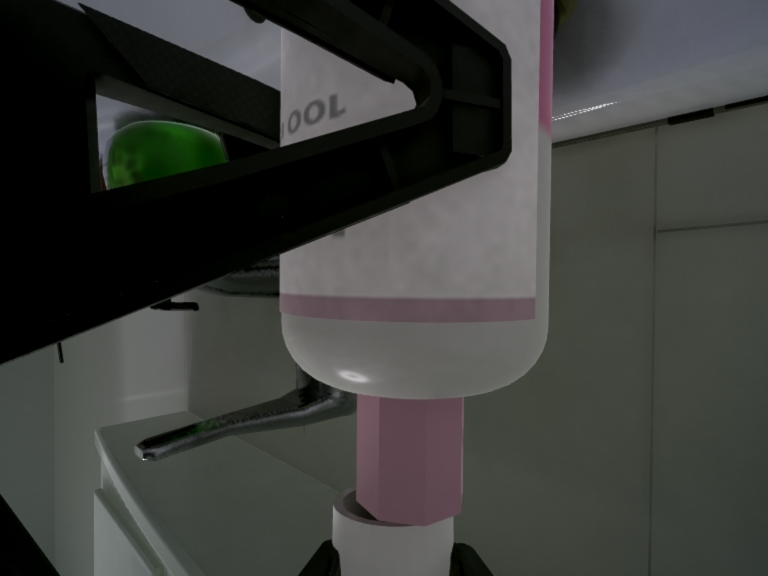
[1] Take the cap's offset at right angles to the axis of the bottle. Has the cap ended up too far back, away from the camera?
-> Yes

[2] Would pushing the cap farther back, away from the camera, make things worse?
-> Yes

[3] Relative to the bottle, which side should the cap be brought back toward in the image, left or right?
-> Right

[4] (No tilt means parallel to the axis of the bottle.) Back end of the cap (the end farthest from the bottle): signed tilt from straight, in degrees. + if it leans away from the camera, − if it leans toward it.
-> -7°

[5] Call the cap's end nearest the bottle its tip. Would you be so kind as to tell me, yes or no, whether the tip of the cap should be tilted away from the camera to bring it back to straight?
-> No
